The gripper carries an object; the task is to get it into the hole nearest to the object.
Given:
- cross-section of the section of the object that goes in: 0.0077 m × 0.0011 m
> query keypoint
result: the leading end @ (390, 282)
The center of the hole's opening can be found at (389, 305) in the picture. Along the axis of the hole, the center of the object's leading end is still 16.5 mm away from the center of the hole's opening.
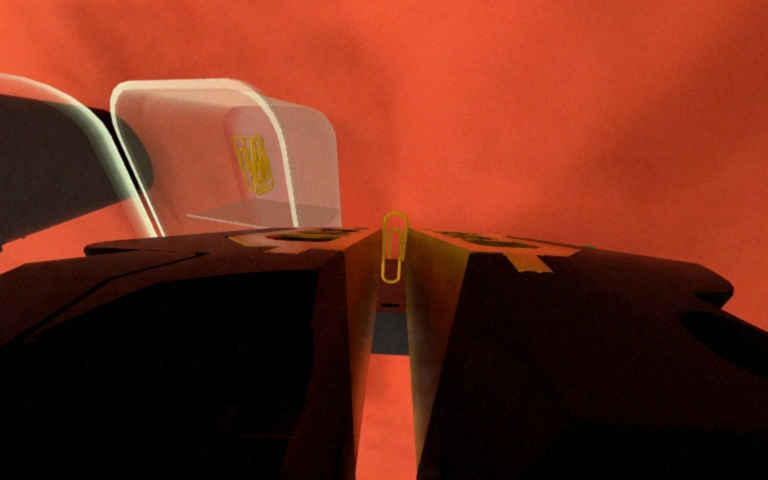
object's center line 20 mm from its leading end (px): (392, 245)
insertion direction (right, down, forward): [-0.01, 0.89, 0.45]
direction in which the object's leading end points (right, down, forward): [-0.02, 0.80, 0.60]
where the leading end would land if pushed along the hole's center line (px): (389, 312)
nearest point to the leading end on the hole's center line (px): (390, 276)
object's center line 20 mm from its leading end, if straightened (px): (391, 240)

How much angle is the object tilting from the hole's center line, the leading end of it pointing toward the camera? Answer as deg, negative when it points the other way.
-10

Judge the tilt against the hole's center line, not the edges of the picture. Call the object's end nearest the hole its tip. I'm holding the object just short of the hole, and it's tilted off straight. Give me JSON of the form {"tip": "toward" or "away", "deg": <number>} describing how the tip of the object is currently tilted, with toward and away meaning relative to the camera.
{"tip": "away", "deg": 10}

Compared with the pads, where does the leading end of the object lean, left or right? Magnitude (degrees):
1° right

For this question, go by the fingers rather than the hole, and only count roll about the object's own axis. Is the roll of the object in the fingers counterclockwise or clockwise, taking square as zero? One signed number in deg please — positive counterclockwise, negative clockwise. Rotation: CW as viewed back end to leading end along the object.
-2

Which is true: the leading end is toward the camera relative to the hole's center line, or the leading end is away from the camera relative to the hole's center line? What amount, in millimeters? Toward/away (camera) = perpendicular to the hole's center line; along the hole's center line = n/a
4.5 mm toward

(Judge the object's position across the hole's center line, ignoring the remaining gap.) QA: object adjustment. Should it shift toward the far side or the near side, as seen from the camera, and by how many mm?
Far side, 4.5 mm

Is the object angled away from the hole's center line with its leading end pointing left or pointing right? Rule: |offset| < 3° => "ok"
ok
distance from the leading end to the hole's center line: 4.5 mm
